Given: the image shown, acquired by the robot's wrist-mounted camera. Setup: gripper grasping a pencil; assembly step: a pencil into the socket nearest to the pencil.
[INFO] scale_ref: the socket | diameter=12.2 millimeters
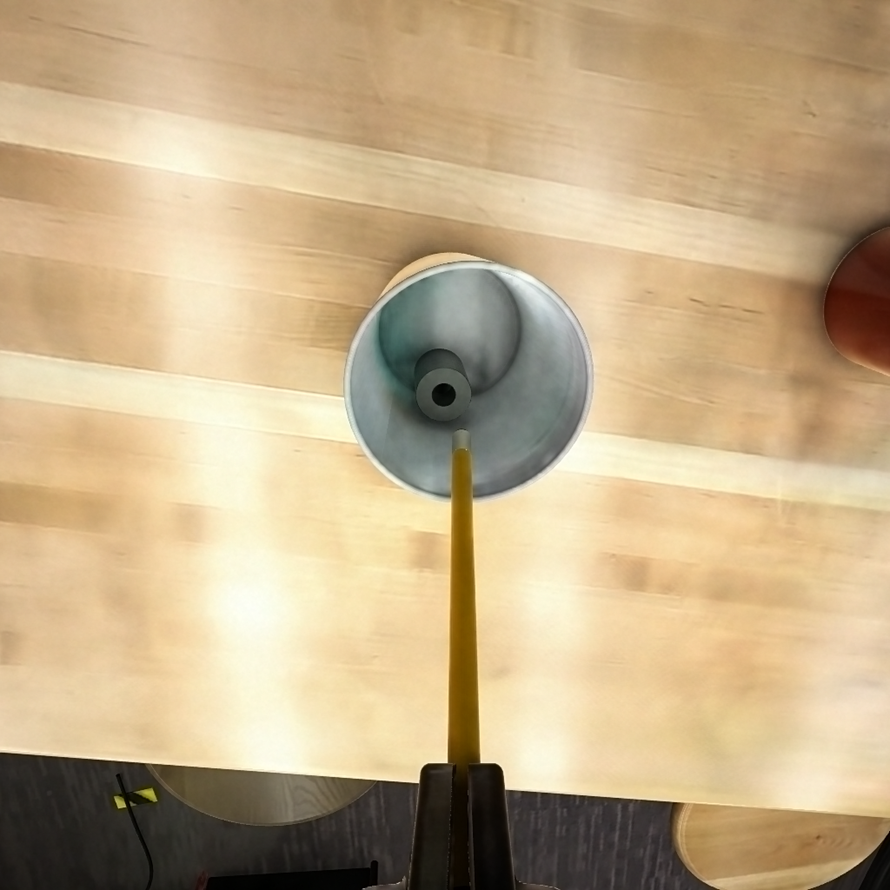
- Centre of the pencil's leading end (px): [461, 434]
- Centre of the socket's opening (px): [443, 394]
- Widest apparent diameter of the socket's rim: 24 px
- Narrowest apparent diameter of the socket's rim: 23 px
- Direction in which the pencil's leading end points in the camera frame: [0.02, -0.54, 0.84]
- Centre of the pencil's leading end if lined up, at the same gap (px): [456, 455]
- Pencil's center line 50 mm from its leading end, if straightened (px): [475, 489]
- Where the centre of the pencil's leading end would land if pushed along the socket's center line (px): [447, 378]

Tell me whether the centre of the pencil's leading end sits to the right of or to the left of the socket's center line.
Right

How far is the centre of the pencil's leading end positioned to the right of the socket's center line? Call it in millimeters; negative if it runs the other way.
4

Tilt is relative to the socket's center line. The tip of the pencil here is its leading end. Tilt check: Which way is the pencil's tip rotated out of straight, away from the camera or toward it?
The tip is rotated 11° toward the camera.

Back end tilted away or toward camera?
away

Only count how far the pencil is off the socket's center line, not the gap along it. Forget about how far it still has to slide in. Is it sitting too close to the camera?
Yes

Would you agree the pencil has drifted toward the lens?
Yes

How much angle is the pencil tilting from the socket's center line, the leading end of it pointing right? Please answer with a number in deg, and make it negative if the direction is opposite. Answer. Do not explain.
7

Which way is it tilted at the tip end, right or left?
right
